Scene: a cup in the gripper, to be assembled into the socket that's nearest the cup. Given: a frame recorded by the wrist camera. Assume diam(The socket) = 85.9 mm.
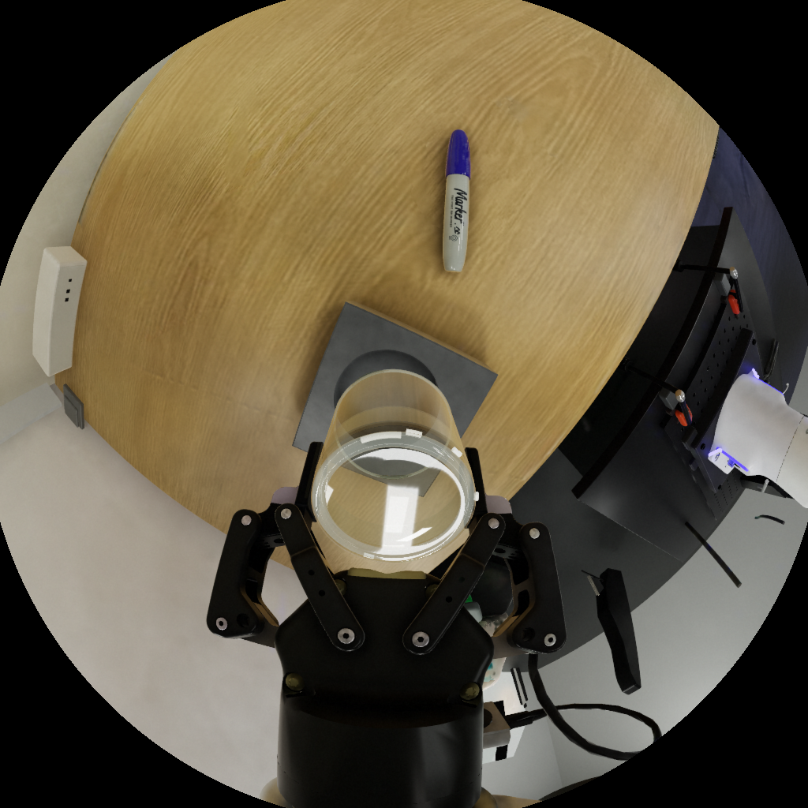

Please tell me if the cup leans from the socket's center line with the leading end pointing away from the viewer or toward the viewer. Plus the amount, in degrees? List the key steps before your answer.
If it were straight, the cup would be seen about 26° from end-on
It's seen about 24° from end-on
Its back end leans 26 - 24 = 2° toward the viewer, so its leading end points away from the viewer
So: 2° away
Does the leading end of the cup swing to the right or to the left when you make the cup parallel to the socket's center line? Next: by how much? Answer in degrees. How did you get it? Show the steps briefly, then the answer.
Leading end at [392, 427]
50 mm back along its center line: [392, 466]
If it were straight, that would be at [390, 468]
The difference has a component of 1.7 px to the right
At about 1.88 px/mm, that's 1.7 / 1.88 = 0.9 mm
Its back end leans asin(0.9 / 50) = 1° that way, so its leading end points to the left
So: 1° right
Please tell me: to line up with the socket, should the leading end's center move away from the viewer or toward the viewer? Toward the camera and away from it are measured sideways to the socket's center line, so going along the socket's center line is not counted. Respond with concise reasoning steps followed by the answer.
Leading end at [392, 427], socket at [386, 403]
Gap along the axis ≈ 37.2 mm
Pushed straight in, it lands at [393, 407]
Its miss has a component of 3.5 px away from the viewer
Scale that way ≈ 1.16 px/mm
Offset = 3.5 / 1.16 = 3.0 mm
So: toward
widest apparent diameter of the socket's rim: 106 px
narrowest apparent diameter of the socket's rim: 99 px
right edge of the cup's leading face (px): [451, 431]
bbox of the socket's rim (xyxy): [334, 349, 440, 449]
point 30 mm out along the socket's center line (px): [384, 418]
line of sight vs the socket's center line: 21°
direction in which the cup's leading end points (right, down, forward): [-0.04, -0.34, 0.94]
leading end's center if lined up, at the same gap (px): [383, 422]
